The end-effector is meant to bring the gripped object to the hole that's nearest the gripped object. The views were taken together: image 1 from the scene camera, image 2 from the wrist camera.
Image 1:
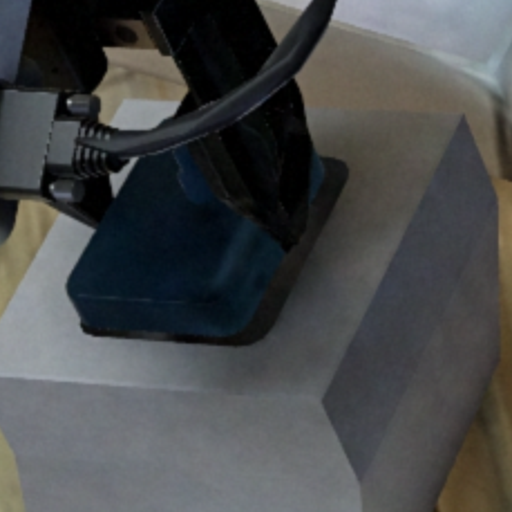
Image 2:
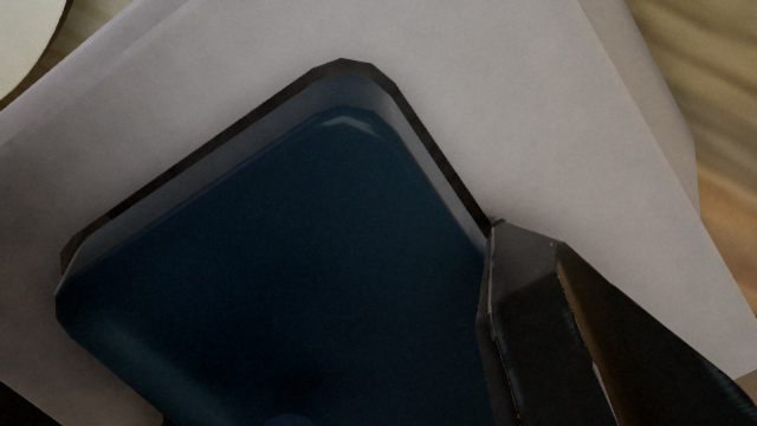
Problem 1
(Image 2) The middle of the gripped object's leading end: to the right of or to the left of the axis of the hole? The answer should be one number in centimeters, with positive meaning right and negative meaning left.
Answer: -0.01

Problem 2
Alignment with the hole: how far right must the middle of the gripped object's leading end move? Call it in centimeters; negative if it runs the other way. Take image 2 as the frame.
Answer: 0.01

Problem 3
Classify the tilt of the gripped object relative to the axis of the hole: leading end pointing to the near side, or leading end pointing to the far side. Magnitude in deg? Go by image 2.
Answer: 1° to the far side

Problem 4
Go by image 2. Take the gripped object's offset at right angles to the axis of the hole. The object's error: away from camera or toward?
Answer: Toward the camera.

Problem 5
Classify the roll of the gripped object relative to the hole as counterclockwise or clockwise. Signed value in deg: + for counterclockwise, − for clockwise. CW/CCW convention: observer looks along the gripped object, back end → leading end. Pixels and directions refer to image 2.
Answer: -1
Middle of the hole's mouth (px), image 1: (218, 240)
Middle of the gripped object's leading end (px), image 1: (206, 238)
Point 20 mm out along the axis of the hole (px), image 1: (189, 179)
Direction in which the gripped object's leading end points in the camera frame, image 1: [0.32, 0.63, 0.71]
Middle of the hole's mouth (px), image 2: (346, 321)
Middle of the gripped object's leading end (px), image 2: (345, 320)
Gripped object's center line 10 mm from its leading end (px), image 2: (346, 372)
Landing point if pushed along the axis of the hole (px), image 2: (344, 308)
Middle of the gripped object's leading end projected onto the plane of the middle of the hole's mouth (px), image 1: (210, 246)

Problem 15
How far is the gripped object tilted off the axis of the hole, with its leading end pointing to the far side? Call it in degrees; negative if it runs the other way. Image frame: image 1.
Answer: 0

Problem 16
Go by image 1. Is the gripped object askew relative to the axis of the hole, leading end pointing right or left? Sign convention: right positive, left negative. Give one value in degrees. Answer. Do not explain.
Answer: 1

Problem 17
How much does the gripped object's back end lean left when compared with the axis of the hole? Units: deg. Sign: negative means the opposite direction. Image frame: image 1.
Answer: 1
